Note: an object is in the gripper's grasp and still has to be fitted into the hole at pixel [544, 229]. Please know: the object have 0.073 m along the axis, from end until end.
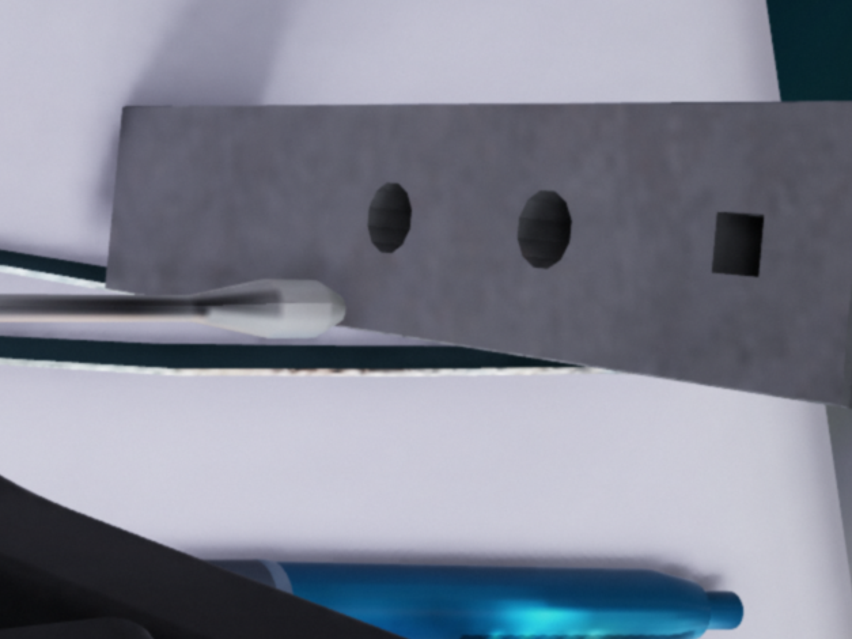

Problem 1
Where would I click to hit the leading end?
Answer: (336, 308)
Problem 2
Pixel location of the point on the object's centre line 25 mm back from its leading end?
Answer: (63, 308)
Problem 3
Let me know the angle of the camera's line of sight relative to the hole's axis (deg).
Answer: 49 degrees
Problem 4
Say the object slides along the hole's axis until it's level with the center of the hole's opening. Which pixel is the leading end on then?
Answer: (487, 320)
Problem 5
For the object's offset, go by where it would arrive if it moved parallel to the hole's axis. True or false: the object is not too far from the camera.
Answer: False
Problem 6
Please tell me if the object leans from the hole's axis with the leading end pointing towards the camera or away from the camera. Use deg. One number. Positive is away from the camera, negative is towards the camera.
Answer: 4
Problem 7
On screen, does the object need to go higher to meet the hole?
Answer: Yes
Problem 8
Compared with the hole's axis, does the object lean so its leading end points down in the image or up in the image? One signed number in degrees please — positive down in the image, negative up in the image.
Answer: -3
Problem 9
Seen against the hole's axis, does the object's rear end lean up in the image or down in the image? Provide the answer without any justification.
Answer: Down
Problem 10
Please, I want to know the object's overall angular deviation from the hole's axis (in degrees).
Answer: 5 degrees
